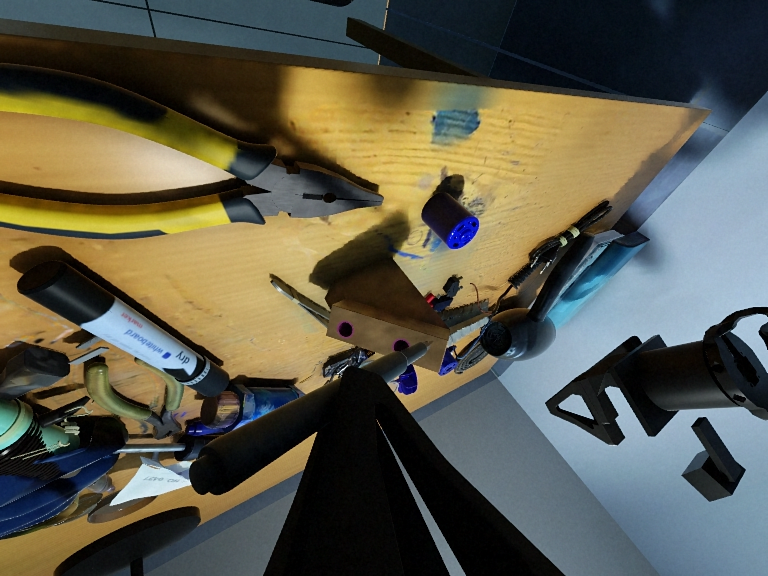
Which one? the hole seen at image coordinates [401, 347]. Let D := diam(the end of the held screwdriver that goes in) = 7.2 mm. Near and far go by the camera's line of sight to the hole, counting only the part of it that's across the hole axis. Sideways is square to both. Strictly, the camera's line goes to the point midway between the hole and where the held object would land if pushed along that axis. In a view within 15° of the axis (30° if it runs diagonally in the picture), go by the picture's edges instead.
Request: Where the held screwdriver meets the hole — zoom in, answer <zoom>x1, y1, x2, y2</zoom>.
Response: <zoom>360, 270, 490, 400</zoom>
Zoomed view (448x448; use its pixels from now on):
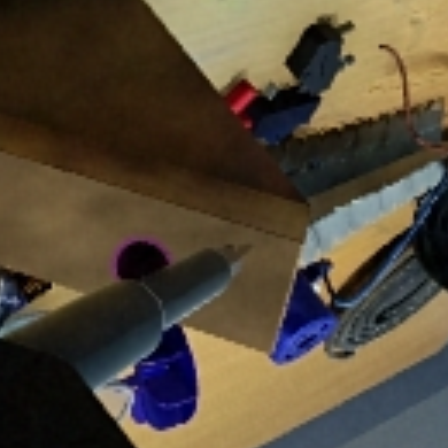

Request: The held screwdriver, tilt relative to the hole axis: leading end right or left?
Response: right

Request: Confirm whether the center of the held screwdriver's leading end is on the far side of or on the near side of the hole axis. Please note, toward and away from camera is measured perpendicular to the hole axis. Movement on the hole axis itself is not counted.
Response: near side

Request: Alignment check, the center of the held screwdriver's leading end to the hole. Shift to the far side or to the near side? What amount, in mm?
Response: 12.7 mm to the far side
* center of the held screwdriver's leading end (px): (248, 248)
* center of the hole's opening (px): (142, 267)
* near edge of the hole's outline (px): (153, 244)
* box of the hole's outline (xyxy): [116, 241, 169, 293]
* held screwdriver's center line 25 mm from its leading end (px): (193, 280)
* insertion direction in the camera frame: [0.25, -0.13, 0.96]
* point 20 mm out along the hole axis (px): (117, 307)
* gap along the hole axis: 2.1 mm
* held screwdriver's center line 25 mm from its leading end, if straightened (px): (231, 299)
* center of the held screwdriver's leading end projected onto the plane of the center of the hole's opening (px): (249, 244)
